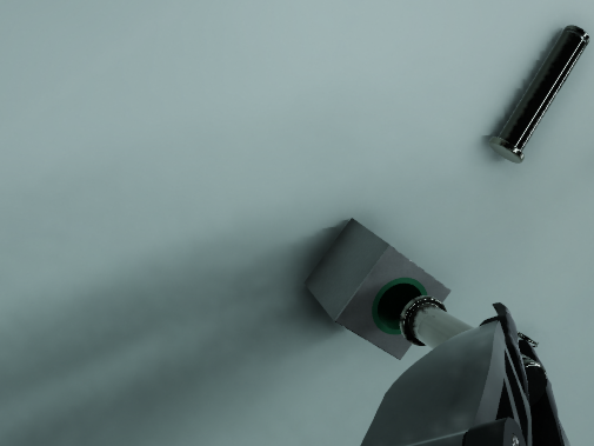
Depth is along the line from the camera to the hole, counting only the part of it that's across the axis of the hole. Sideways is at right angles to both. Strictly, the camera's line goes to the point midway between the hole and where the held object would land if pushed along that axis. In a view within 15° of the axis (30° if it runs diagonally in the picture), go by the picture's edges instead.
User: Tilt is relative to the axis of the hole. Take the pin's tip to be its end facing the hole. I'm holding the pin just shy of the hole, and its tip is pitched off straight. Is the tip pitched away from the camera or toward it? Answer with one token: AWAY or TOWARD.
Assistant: AWAY

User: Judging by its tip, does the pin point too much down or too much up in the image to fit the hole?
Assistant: down

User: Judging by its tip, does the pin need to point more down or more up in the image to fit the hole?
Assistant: up

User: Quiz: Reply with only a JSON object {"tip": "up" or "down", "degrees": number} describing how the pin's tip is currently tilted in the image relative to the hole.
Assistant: {"tip": "down", "degrees": 5}

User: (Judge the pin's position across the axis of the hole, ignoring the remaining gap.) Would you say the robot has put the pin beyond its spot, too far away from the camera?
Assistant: No

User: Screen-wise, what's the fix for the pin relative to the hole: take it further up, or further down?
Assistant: Take it further down on the screen.

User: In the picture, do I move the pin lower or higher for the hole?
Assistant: Move it lower in the picture.
